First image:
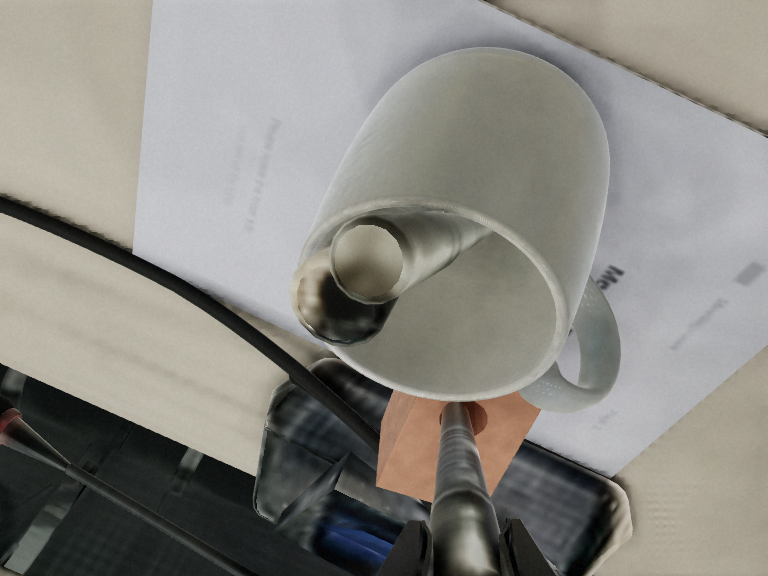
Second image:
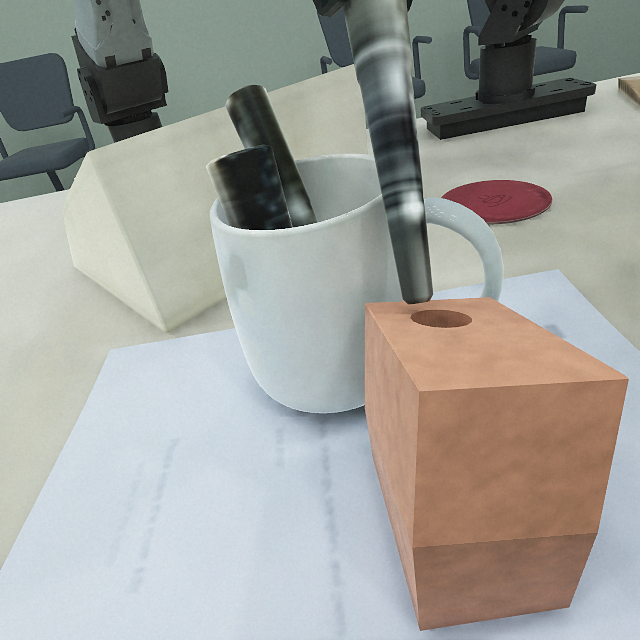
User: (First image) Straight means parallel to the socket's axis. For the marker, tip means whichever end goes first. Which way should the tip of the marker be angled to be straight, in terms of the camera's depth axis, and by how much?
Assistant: Toward the camera, 17°
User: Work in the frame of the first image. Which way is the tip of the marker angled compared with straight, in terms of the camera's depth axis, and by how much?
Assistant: Away from the camera, 17°
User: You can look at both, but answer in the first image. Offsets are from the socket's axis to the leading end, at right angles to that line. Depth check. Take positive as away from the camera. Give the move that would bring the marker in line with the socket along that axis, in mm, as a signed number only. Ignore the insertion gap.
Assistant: +7
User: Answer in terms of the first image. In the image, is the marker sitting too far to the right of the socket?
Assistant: No
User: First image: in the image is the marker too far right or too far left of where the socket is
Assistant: too far left
